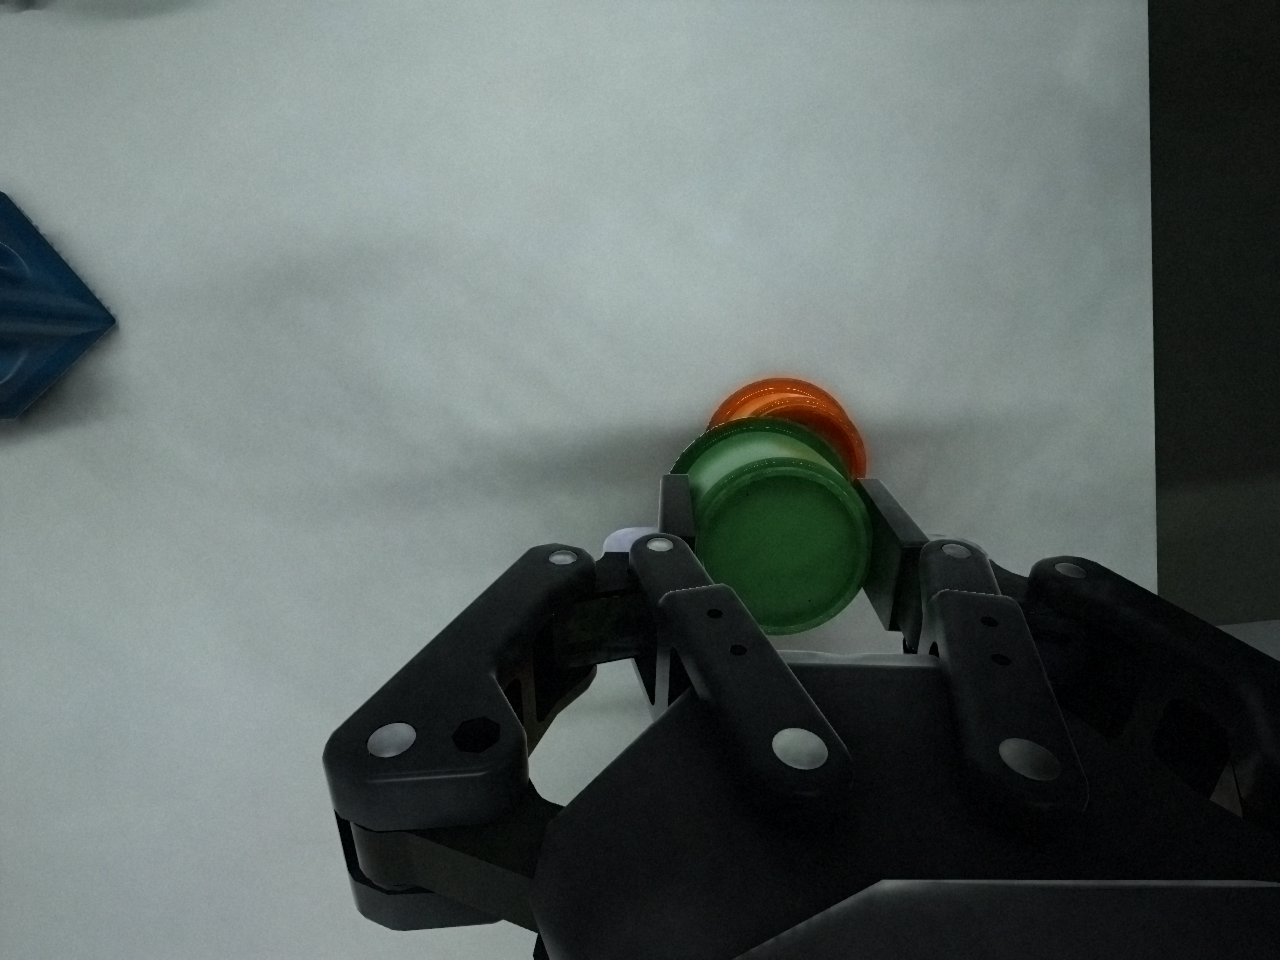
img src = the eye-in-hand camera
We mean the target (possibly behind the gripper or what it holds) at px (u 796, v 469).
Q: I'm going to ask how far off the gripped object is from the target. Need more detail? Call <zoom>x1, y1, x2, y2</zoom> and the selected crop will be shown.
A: <zoom>530, 220, 920, 610</zoom>
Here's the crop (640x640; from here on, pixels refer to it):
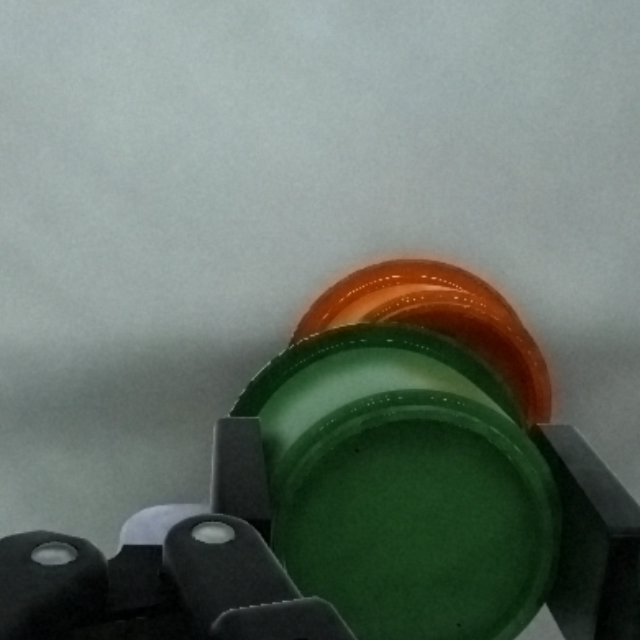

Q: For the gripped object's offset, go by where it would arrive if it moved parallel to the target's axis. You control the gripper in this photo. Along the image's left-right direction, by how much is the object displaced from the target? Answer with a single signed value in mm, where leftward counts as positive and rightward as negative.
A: +11.3 mm

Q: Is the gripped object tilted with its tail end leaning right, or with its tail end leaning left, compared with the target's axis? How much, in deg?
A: right, 1.4°

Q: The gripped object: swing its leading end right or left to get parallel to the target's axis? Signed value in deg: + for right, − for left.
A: 1.4

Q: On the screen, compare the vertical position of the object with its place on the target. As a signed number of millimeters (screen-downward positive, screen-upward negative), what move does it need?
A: -11.8 mm

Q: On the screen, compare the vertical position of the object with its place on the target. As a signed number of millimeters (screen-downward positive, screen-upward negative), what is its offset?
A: +11.8 mm

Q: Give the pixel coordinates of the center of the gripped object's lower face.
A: [372, 478]

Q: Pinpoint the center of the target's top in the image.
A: [437, 408]

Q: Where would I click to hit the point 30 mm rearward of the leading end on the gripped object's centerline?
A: [403, 531]

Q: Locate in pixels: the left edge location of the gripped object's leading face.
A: [214, 478]

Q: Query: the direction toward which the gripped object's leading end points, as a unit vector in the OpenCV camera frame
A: [0.02, -0.21, 0.98]

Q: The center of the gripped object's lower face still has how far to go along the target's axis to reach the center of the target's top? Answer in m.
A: Can't tell exactly when looking along the axis: roughly 0.0000 to 0.0080 m. A look from the side would settle it.

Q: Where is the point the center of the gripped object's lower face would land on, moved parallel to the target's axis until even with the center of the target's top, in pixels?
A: [369, 474]

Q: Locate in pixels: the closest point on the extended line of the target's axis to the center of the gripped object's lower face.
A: [441, 411]

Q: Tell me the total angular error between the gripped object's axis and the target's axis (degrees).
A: 3.1°
